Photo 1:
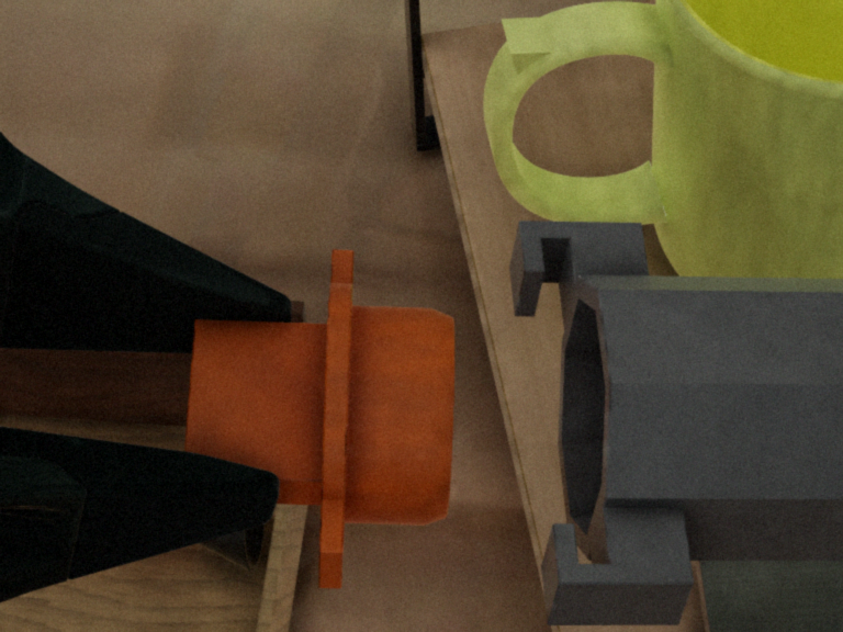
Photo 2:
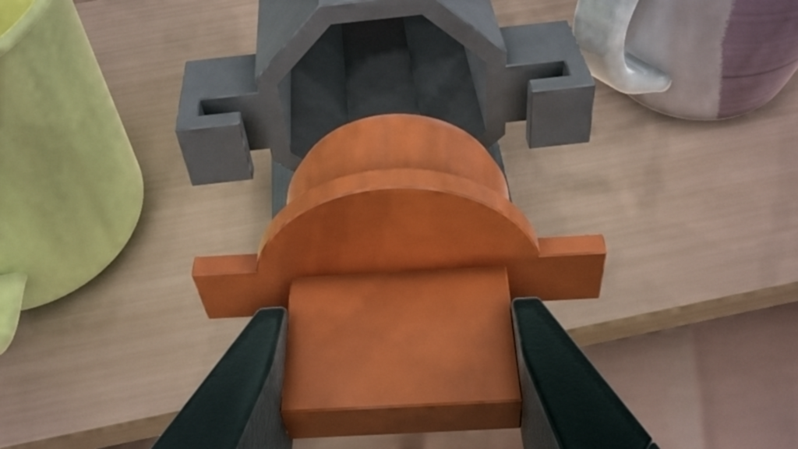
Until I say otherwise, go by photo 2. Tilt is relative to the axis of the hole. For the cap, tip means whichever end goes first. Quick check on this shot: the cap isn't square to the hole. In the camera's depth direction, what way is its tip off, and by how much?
Toward the camera, 4°
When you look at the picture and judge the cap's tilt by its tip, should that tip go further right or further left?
The tip should go further left.
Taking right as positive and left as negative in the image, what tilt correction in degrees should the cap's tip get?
-5°
